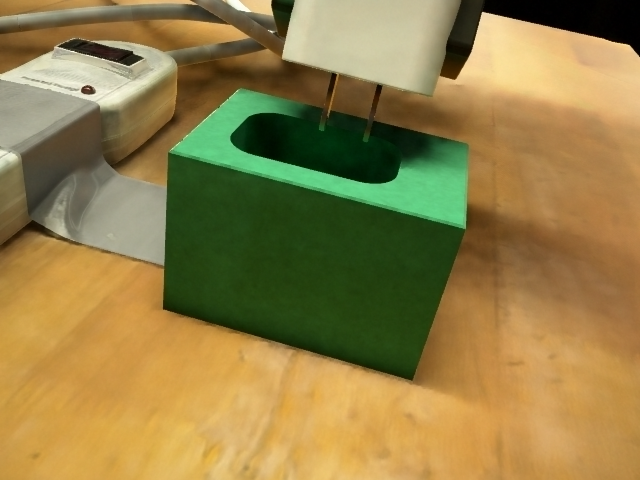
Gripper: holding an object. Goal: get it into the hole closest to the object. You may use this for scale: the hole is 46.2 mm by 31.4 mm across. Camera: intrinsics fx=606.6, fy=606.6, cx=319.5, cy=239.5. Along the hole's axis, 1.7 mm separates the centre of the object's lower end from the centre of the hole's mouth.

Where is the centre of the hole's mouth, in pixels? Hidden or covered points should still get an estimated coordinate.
(318, 145)

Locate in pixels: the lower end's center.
(343, 135)

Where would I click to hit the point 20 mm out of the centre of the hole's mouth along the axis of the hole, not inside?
(331, 75)

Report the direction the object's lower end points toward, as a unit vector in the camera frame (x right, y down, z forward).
[-0.24, 0.93, 0.28]

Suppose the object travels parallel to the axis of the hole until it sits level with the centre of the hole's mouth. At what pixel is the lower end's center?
(342, 141)

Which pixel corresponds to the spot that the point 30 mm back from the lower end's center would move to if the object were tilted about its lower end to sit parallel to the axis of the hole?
(365, 28)

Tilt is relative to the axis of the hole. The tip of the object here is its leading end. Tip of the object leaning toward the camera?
Yes

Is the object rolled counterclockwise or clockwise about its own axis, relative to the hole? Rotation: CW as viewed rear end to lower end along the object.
counterclockwise

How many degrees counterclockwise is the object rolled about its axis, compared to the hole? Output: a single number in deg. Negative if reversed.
3

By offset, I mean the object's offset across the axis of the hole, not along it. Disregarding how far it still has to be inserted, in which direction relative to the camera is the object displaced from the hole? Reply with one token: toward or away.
away

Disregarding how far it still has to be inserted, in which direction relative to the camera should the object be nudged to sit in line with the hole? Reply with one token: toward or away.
toward

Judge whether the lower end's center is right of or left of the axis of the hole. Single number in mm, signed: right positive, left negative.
6

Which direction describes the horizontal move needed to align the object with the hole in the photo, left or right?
Left

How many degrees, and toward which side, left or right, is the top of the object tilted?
3 degrees, right

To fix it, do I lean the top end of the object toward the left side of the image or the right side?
Left side
